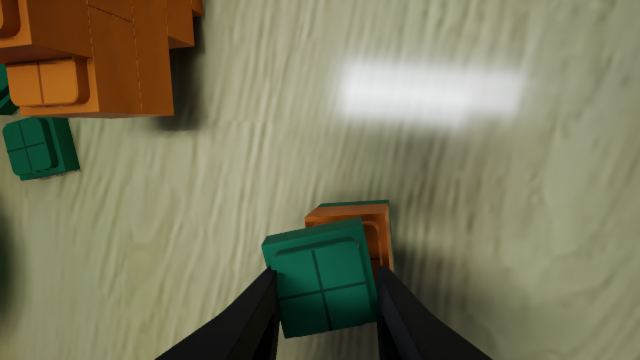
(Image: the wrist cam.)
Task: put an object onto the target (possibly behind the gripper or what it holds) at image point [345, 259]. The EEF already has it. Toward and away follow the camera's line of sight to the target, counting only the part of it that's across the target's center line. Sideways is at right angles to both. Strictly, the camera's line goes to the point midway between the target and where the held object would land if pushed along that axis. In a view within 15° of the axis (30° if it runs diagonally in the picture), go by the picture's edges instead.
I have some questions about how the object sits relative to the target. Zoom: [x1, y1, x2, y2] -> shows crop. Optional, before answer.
[230, 150, 440, 360]
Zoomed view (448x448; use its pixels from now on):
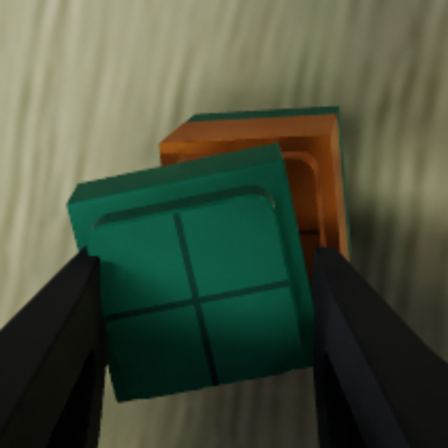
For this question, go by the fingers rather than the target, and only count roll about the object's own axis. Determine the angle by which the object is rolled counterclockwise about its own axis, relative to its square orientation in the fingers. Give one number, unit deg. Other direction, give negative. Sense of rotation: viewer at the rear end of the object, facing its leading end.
12
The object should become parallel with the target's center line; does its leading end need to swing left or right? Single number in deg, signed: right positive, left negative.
11
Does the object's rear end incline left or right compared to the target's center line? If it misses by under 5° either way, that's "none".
right
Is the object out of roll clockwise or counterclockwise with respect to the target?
counterclockwise
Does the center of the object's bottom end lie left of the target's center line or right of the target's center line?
left
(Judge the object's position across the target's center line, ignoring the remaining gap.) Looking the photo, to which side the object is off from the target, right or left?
Left
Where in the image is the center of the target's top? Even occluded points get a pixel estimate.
(246, 233)
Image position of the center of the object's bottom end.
(199, 259)
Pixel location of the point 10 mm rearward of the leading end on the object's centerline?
(197, 287)
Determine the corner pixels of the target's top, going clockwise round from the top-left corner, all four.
(165, 162), (316, 156), (329, 306), (180, 306)
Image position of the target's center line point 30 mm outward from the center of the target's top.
(209, 306)
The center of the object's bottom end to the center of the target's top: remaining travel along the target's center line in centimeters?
1.75 cm
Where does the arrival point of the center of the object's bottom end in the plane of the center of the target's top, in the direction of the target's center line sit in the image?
(221, 222)
